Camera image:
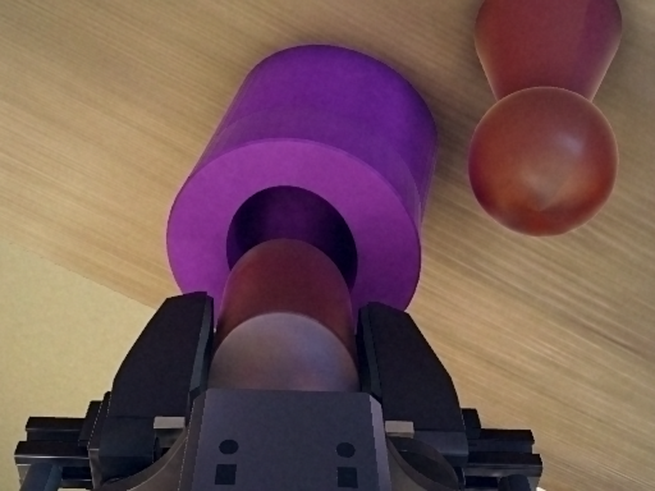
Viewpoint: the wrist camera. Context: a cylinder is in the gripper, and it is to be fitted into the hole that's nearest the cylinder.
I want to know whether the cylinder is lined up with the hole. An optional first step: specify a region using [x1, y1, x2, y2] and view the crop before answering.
[90, 80, 440, 430]
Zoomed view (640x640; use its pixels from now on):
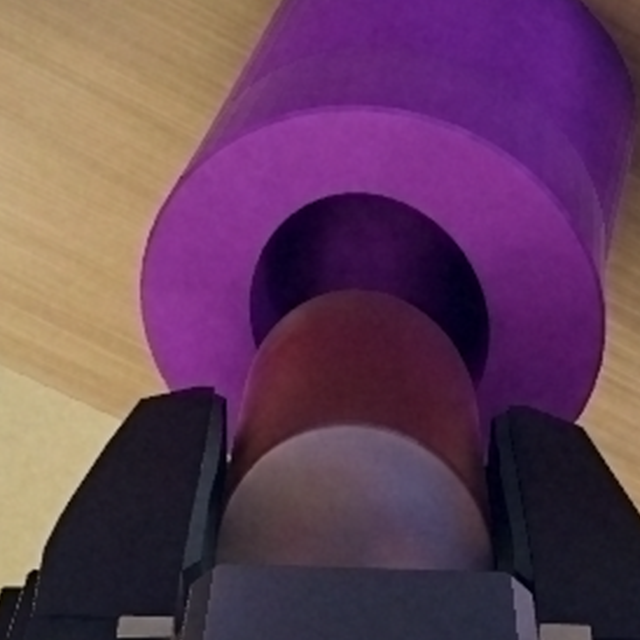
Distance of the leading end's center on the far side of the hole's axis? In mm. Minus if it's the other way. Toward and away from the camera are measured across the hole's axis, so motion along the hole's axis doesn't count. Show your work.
Leading end at [361, 421], hole at [369, 327]
Gap along the axis ≈ 4.9 mm
Pushed straight in, it lands at [366, 402]
Its miss has a component of 73.4 px farther from the camera
Scale that way ≈ 5.63 px/mm
Offset = 73.4 / 5.63 = 13.0 mm
So: 13.0
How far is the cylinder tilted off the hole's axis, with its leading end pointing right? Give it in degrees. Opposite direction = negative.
-6
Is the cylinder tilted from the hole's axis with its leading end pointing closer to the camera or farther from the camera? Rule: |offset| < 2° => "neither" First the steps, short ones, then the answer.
If it were straight, the cylinder would be seen about 36° from end-on
It's seen about 28° from end-on
Its back end leans 36 - 28 = 8° closer to the camera, so its leading end points farther from the camera
So: farther
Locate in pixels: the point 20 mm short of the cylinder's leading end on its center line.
[358, 492]
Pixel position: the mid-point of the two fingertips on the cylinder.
[359, 454]
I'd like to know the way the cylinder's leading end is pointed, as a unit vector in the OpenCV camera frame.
[-0.03, -0.40, 0.92]
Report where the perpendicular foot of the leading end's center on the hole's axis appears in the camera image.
[363, 344]
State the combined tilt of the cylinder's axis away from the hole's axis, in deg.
11
